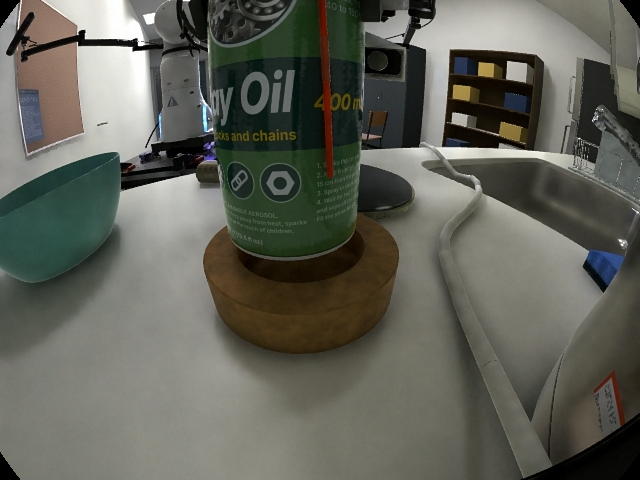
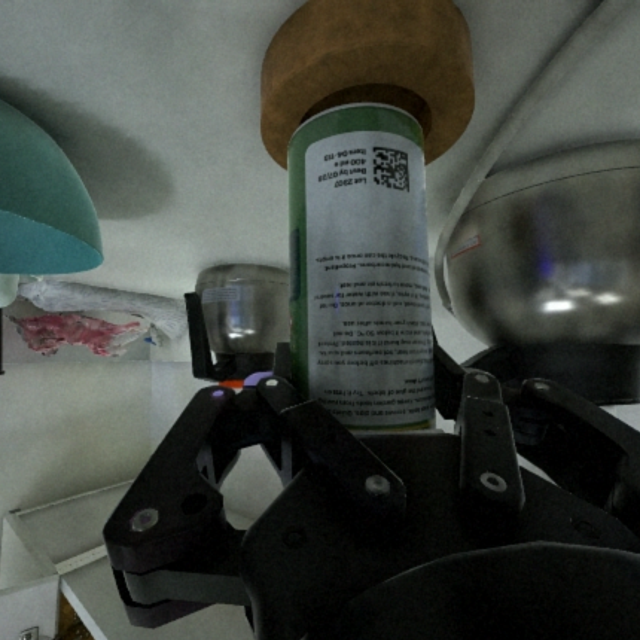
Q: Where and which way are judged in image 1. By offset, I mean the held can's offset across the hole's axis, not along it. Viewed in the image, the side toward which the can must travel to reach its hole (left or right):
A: Right
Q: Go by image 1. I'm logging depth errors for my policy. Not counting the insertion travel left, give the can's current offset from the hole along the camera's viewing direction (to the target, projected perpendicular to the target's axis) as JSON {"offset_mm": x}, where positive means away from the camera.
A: {"offset_mm": 3.9}
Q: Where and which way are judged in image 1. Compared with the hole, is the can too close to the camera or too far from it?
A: Too far
